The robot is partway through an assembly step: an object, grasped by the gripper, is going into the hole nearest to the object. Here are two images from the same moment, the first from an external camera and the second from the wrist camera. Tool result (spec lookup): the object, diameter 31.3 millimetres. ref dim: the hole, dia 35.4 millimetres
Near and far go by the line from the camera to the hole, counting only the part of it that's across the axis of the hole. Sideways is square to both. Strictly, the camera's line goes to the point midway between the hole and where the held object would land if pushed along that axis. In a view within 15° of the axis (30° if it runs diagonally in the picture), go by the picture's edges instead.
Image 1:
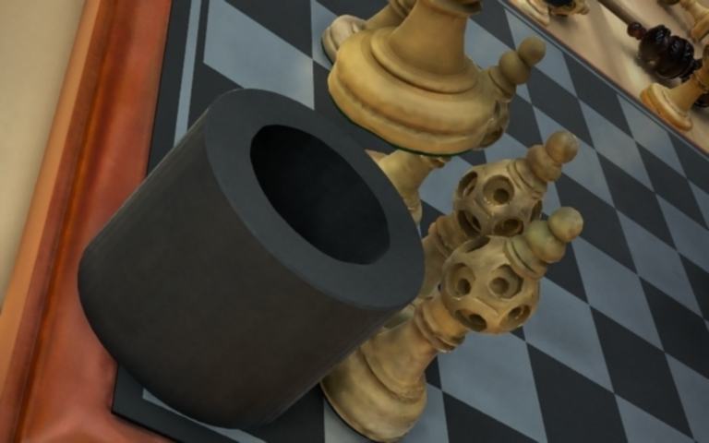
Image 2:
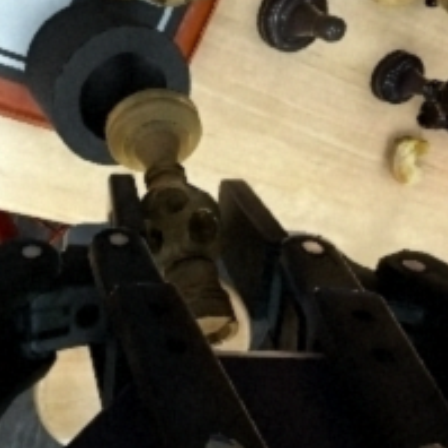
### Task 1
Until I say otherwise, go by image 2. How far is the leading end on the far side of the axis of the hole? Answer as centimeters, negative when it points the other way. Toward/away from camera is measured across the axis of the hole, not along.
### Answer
-0.07
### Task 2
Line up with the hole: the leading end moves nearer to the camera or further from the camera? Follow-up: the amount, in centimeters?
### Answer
Further, 0.07 cm
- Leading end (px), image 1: (405, 110)
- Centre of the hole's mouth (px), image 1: (322, 193)
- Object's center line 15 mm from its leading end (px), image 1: (431, 41)
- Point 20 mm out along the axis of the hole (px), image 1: (387, 128)
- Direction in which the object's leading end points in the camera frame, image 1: [-0.29, 0.77, 0.56]
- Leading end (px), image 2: (151, 122)
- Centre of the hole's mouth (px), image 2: (124, 98)
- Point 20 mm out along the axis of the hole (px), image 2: (146, 118)
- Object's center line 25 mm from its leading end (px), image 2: (165, 177)
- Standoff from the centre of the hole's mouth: 2.49 cm
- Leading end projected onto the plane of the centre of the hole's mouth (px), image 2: (122, 97)
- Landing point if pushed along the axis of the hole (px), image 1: (323, 191)
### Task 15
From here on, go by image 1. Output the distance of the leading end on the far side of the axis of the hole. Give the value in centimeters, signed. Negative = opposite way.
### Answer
0.07
